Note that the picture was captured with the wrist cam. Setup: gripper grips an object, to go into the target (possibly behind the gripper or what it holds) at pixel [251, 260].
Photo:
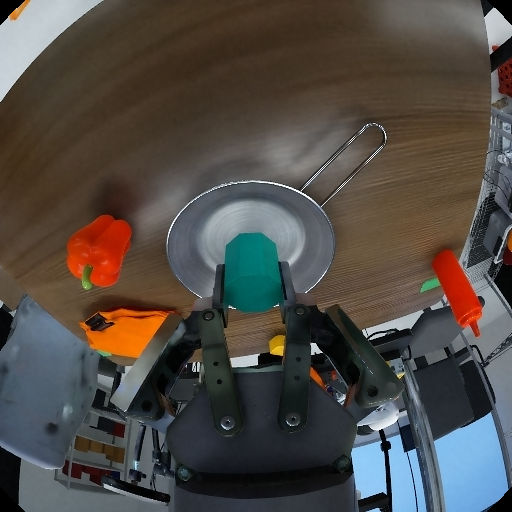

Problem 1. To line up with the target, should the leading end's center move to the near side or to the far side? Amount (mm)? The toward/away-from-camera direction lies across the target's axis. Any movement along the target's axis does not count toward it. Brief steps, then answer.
Leading end at x=251, y=253, target at x=251, y=260
Gap along the axis ≈ 4.9 mm
Pushed straight in, it lands at x=251, y=248
Its miss has a component of 11.8 px to the near side
Scale that way ≈ 0.96 px/mm
Offset = 11.8 / 0.96 = 12.3 mm
Answer: Far side, 12.3 mm

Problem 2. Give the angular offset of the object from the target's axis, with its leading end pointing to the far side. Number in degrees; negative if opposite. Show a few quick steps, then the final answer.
If it were straight, the object would be seen about 41° from end-on
It's seen about 41° from end-on
Its rear end leans 41 - 41 = 0°
Answer: 0

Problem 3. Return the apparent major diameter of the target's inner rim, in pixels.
163 px

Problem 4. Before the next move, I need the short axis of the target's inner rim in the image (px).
124 px

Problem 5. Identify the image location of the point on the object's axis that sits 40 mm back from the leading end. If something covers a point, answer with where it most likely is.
x=253, y=295

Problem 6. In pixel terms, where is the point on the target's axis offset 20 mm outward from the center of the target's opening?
x=252, y=279

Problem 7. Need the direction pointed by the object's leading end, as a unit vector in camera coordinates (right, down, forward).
[-0.04, -0.67, 0.75]
